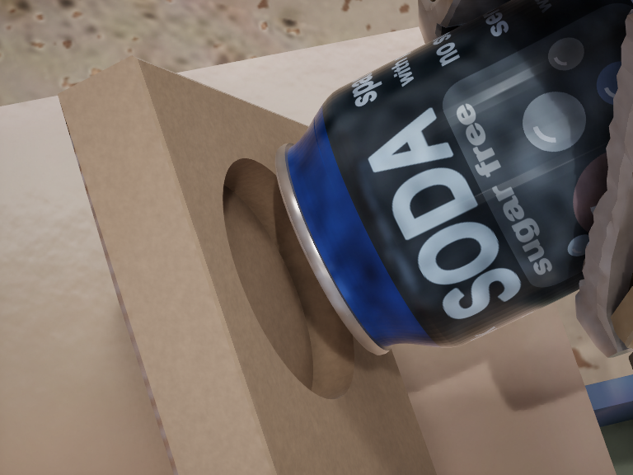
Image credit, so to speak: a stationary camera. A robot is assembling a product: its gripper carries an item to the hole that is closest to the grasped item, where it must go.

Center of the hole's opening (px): [292, 276]
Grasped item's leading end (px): [329, 251]
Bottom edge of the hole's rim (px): [343, 395]
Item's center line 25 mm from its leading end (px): [424, 204]
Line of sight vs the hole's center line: 69 deg
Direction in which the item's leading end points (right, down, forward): [-0.88, 0.43, 0.20]
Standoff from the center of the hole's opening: 0.009 m
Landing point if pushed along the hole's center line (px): [295, 265]
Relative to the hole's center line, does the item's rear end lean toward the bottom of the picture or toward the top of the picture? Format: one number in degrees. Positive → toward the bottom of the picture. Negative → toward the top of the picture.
-3
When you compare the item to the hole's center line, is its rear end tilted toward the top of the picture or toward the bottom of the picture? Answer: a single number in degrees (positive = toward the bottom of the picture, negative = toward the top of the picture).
-3
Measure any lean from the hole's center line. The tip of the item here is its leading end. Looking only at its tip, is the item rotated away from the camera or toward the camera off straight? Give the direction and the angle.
Toward the camera, 7°
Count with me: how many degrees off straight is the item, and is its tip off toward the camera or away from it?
7 degrees, toward the camera.
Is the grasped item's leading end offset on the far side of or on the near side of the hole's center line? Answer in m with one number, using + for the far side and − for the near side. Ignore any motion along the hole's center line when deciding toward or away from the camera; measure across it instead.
0.005
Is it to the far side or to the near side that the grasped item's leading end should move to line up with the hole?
Near side
